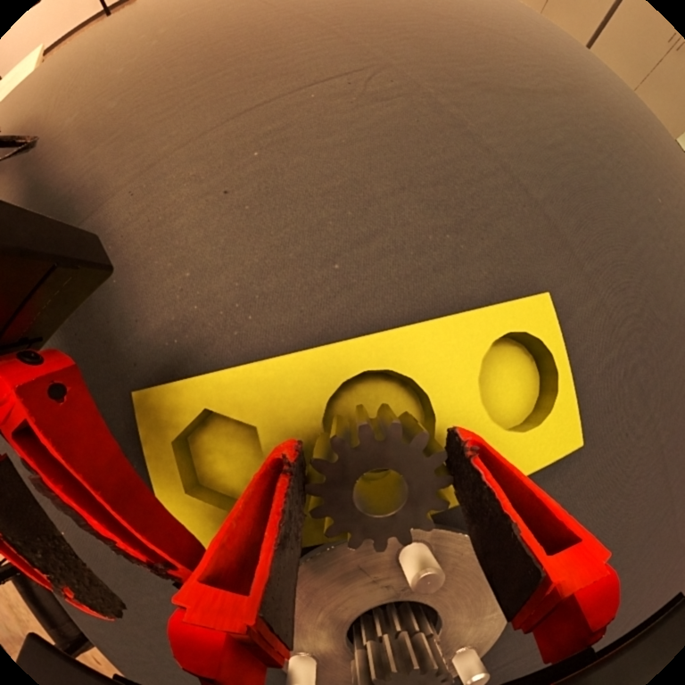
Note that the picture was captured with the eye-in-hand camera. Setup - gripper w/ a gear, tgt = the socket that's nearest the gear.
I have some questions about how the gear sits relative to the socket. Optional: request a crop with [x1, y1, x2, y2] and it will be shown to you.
[230, 280, 560, 610]
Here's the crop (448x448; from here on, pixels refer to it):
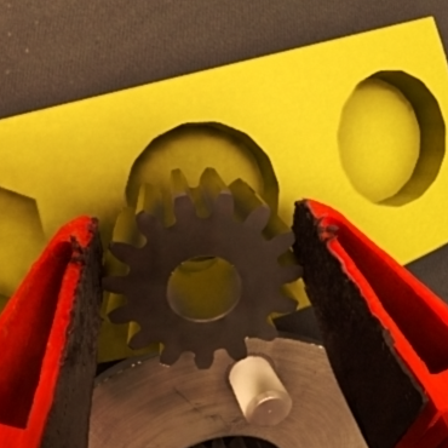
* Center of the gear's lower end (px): [194, 245]
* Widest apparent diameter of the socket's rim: 156 px
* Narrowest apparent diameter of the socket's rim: 152 px
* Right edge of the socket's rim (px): [279, 196]
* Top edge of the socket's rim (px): [203, 120]
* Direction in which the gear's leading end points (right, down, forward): [0.01, 0.01, 1.00]
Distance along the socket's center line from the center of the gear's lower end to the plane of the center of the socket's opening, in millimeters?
Hard to tell from nearly end-on: about 0 to 10 mm. A side view would settle it.
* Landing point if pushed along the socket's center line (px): [191, 241]
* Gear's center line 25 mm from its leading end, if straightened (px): [210, 272]
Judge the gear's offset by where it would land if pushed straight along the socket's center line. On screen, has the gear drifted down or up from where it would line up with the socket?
Down
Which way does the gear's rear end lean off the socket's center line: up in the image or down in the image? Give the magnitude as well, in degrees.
Down, 8.5 deg
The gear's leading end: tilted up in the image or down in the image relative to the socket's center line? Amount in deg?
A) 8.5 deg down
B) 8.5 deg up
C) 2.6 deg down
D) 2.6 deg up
B
